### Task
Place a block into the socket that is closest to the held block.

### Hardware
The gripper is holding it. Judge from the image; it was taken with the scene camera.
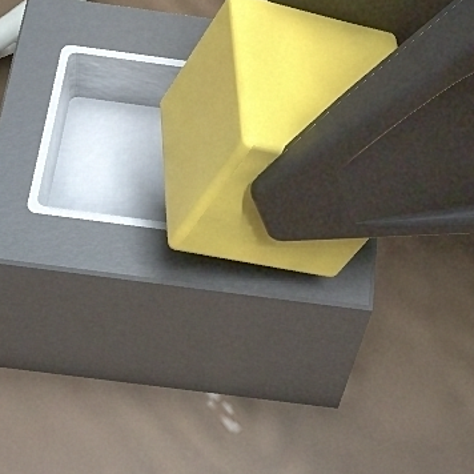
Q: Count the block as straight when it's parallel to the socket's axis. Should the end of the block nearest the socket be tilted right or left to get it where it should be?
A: right
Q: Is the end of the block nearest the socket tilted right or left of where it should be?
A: left
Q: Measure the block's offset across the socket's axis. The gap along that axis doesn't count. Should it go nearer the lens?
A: No
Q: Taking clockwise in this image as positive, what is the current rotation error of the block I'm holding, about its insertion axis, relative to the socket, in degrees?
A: -9°
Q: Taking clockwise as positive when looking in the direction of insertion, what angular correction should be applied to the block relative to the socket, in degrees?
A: 9°
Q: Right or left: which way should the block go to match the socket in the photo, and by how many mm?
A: Left, 15 mm
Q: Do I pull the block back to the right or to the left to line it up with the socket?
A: left
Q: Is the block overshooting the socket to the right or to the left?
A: right
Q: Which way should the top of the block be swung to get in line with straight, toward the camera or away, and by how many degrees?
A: Toward the camera, 8°
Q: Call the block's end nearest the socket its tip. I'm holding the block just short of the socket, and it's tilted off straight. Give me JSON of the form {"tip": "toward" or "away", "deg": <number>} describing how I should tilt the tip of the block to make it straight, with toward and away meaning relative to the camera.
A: {"tip": "away", "deg": 8}
